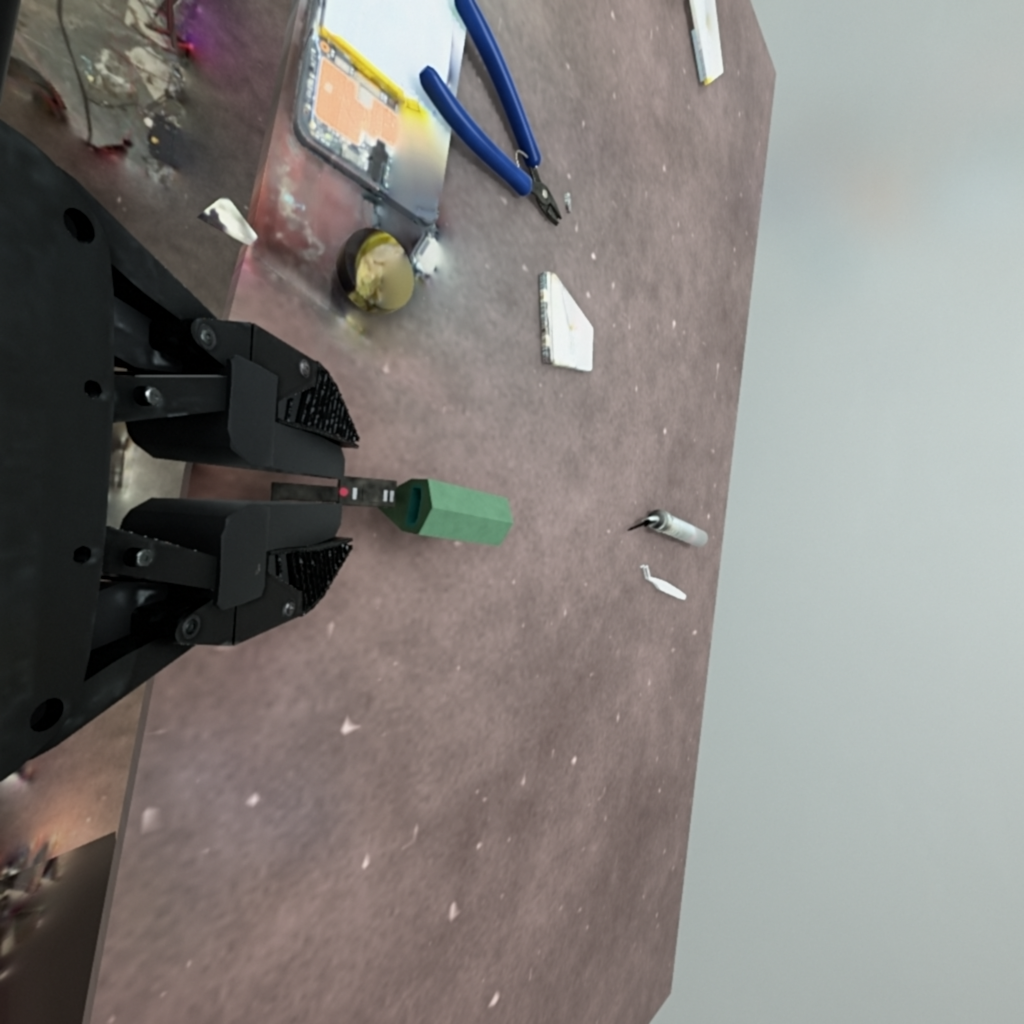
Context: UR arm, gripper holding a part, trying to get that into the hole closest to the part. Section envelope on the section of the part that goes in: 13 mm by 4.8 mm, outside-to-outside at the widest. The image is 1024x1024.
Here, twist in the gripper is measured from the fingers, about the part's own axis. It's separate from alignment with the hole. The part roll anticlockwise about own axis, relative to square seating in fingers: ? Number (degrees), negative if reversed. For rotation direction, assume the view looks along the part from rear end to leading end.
-2

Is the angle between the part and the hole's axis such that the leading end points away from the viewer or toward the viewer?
Toward

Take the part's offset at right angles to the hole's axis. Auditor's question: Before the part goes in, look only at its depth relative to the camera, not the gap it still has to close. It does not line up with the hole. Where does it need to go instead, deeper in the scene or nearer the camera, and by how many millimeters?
Nearer the camera, 11 mm

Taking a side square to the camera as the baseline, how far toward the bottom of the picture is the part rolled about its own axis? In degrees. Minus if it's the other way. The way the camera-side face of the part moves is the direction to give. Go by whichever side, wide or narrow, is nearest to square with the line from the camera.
2

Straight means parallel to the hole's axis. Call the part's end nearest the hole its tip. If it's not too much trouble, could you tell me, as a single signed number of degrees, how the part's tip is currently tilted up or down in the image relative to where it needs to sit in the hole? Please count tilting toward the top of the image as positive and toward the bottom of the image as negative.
+7°

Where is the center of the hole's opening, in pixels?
(414, 505)

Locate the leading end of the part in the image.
(394, 494)

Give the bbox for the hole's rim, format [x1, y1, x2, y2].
[407, 487, 421, 523]

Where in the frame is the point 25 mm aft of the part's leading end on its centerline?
(340, 490)

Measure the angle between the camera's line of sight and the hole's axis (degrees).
58

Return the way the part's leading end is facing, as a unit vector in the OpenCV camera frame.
[0.82, 0.05, 0.58]

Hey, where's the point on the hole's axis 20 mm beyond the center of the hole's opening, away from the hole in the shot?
(375, 497)

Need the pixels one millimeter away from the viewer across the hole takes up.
1.2

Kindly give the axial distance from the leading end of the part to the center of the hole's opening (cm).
0.5
